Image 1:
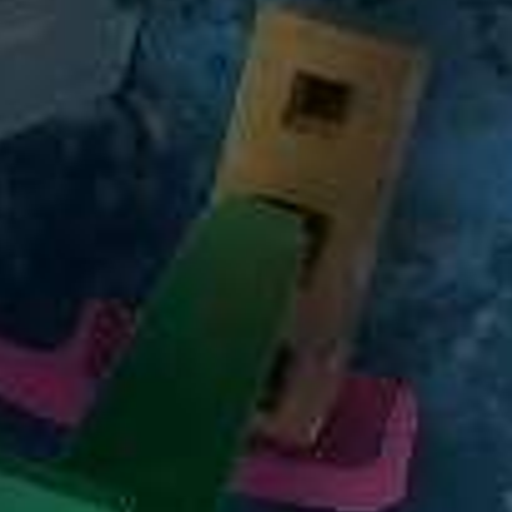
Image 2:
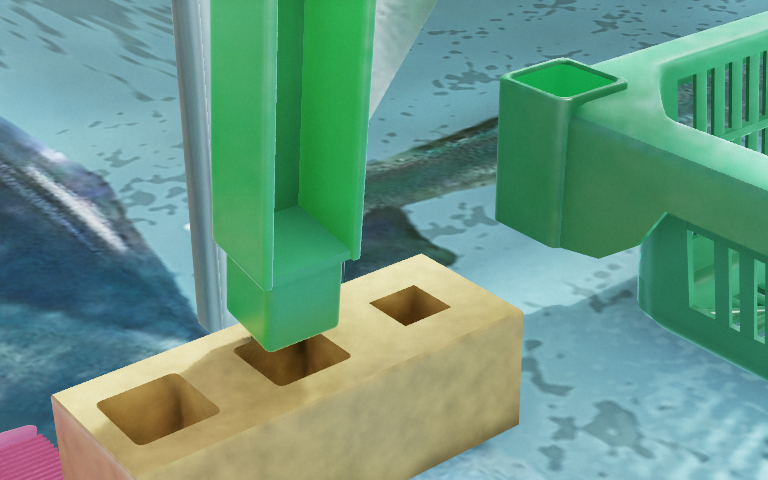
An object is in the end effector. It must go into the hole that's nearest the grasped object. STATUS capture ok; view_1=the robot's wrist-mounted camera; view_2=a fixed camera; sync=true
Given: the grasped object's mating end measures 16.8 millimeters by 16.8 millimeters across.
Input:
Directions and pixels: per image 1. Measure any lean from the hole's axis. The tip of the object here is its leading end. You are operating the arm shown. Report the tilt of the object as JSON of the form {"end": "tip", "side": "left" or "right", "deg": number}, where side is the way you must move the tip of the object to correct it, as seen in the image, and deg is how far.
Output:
{"end": "tip", "side": "right", "deg": 8}

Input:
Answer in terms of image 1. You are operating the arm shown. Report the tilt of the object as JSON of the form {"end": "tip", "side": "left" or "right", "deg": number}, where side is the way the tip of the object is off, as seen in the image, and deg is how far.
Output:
{"end": "tip", "side": "left", "deg": 8}

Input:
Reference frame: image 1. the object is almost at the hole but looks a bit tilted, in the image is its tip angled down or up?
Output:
its tip is angled up.

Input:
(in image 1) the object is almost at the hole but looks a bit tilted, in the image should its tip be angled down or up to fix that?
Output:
its tip should be angled down.

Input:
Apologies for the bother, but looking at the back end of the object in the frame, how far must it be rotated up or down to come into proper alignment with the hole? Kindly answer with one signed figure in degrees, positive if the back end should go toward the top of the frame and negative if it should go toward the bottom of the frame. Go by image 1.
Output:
+3°

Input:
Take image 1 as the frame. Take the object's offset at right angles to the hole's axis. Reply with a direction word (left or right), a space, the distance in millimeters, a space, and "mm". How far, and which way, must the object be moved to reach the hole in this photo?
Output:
right 3.7 mm

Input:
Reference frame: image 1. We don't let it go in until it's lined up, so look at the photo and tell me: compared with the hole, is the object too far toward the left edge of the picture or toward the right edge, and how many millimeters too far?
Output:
Toward the left edge, 3.7 mm

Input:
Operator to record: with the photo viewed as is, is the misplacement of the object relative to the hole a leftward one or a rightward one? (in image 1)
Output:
Leftward

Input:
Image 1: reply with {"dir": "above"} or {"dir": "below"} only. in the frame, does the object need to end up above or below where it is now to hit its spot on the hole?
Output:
{"dir": "below"}

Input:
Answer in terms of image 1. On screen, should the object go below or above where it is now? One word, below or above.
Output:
below

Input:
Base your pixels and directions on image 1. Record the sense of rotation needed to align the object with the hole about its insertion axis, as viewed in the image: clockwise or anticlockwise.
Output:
anticlockwise

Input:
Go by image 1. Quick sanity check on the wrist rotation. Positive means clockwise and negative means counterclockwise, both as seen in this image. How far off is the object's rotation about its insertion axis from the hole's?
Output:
3°
